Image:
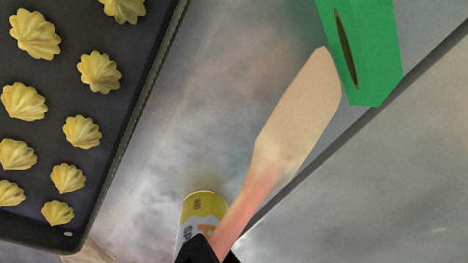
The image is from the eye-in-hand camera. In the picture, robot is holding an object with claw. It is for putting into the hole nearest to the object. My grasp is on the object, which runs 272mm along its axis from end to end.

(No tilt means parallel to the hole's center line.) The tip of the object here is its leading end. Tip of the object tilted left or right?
Left

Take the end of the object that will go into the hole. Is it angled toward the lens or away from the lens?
Away from the lens

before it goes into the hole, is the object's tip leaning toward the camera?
no

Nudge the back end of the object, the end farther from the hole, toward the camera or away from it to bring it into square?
Away from it

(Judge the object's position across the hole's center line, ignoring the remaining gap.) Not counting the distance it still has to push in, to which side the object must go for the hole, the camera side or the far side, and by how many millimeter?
To the camera side, 11 mm.

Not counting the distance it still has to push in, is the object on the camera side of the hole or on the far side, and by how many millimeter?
On the far side, 11 mm.
